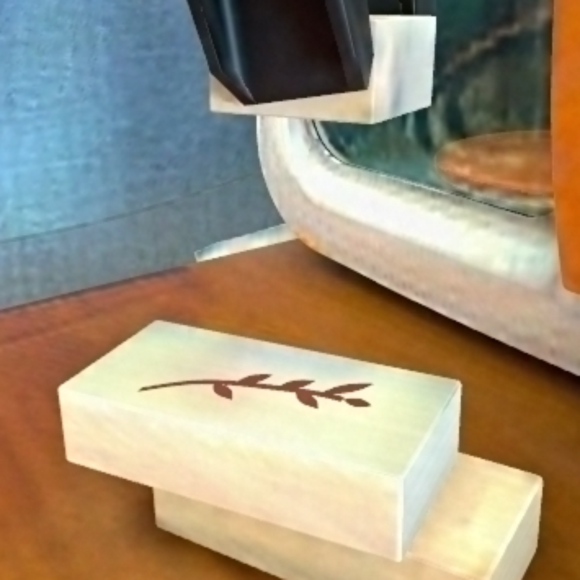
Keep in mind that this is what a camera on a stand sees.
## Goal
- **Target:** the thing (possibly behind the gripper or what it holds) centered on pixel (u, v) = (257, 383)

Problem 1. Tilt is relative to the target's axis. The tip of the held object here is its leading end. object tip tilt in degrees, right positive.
-2
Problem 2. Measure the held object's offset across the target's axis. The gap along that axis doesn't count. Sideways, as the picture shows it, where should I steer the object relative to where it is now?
Further left
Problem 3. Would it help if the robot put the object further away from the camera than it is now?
No
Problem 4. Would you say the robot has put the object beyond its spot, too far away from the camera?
Yes
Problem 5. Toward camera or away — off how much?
24 mm away from the camera.
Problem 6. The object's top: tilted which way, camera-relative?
Away from the camera.
